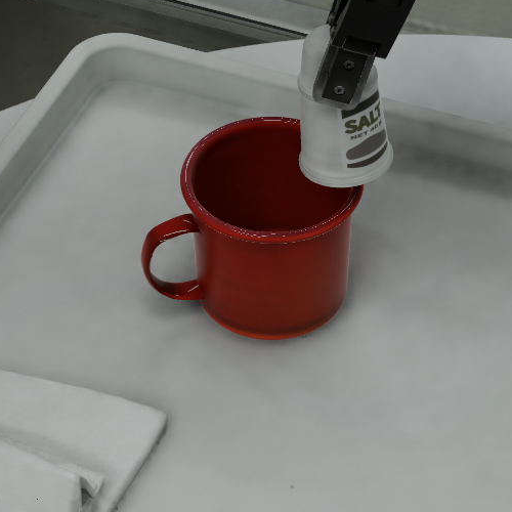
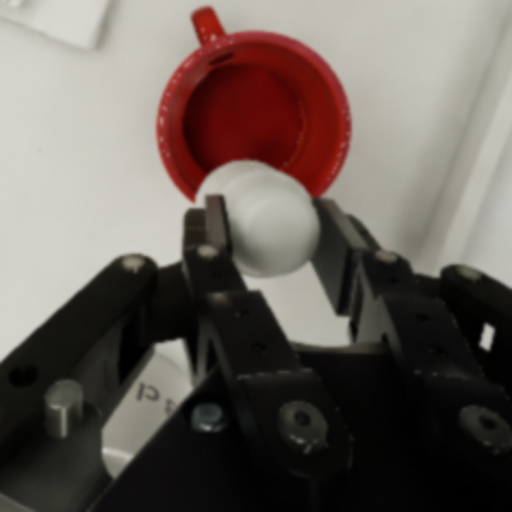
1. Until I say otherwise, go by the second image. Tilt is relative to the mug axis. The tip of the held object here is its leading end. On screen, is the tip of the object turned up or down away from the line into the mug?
down

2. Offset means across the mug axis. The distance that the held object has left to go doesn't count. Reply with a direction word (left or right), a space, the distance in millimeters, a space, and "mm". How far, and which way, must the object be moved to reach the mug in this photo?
right 4.9 mm

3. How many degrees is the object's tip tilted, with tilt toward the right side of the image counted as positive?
-5°

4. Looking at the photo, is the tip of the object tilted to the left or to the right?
To the left.

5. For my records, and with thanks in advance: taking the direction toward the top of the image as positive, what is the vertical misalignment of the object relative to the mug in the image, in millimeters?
-36.0 mm
